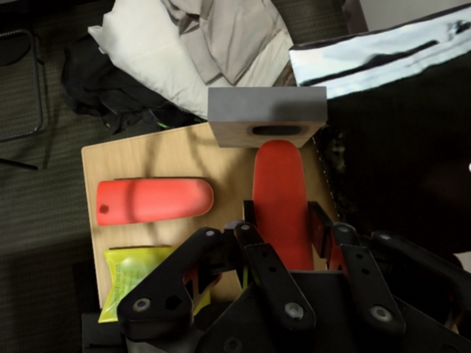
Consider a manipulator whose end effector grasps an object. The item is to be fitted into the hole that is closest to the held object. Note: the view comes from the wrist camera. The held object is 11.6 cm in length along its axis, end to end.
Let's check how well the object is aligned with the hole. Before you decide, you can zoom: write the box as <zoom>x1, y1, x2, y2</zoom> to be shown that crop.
<zoom>180, 90, 360, 270</zoom>
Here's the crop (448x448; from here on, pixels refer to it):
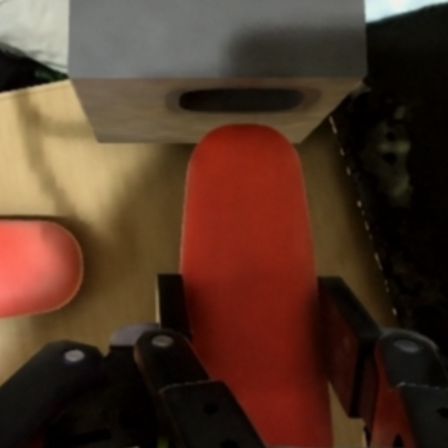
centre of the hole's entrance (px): (240, 100)
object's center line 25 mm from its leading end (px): (243, 206)
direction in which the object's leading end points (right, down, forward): [0.01, -0.97, 0.25]
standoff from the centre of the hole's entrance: 8.7 mm
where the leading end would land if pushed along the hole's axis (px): (241, 102)
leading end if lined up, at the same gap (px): (240, 128)

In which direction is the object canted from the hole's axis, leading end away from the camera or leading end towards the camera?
away
